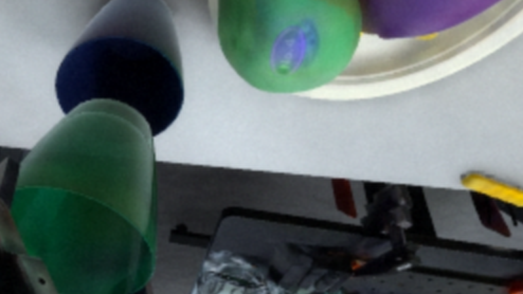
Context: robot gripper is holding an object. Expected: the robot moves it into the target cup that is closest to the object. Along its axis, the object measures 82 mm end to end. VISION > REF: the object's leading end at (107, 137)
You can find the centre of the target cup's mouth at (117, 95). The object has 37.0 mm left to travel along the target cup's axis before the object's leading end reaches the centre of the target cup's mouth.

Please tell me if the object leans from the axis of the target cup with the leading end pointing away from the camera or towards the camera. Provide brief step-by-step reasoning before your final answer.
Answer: If it were straight, the object would be seen about 44° from end-on
It's seen about 40° from end-on
Its tail end leans 44 - 40 = 4° towards the camera, so its leading end points away from the camera
Answer: Away

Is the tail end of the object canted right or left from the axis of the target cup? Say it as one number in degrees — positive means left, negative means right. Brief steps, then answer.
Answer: Leading end at (107, 137)
50 mm back along its center line: (85, 201)
If it were straight, that would be at (88, 207)
The difference has a component of 4.9 px left
At about 2.05 px/mm, that's 4.9 / 2.05 = 2.4 mm
Its tail end leans asin(2.4 / 50) = 3° that way, so its leading end points right
Answer: 3

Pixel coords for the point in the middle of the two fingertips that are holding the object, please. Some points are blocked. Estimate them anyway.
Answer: (68, 222)

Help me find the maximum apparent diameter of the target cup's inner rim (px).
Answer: 124 px

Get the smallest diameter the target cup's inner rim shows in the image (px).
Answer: 103 px

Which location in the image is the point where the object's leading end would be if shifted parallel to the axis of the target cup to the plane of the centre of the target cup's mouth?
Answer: (119, 95)
